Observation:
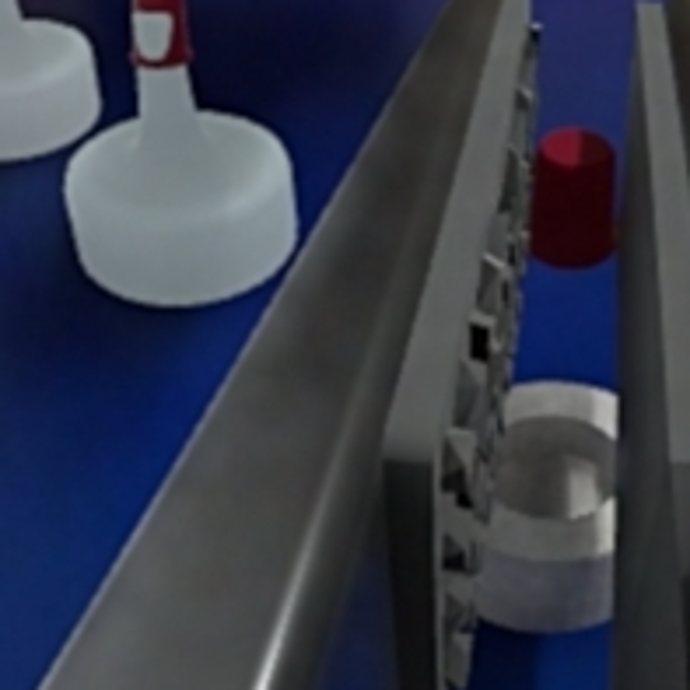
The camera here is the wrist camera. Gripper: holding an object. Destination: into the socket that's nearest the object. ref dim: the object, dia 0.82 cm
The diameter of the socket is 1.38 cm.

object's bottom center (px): [569, 242]

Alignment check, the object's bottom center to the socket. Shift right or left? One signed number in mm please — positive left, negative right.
0
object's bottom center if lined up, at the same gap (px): [562, 286]
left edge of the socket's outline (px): [477, 460]
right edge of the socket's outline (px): [625, 467]

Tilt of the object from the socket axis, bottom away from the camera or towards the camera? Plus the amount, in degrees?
2° away
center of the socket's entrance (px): [551, 464]
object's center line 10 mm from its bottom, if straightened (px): [574, 145]
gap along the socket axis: 23 mm

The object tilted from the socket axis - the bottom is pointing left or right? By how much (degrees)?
1° left

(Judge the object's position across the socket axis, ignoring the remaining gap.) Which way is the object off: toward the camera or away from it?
Away from the camera, 6 mm.

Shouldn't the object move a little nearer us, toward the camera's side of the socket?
Yes
